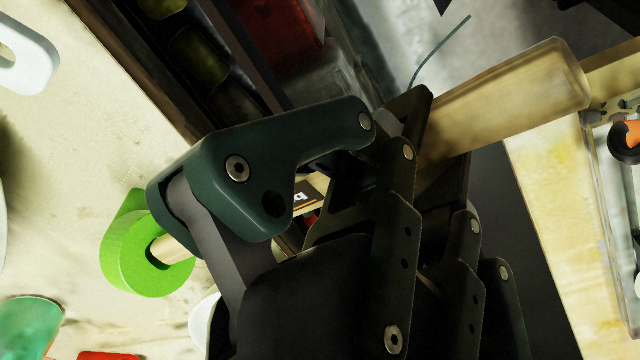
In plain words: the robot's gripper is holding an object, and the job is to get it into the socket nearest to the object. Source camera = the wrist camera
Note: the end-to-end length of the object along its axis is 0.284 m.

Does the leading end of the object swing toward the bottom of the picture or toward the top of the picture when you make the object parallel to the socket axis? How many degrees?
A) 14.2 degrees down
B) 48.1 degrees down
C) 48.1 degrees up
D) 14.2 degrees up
D
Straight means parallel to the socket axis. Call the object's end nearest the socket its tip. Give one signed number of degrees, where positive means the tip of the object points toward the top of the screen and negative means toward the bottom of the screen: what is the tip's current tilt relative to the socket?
-14.2
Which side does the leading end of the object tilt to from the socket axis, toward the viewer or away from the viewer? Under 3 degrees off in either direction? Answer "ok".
away
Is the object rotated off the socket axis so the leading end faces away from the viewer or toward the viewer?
away
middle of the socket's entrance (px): [161, 254]
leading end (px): [164, 251]
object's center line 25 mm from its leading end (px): [180, 244]
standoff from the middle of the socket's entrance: 5 mm
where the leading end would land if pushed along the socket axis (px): [160, 250]
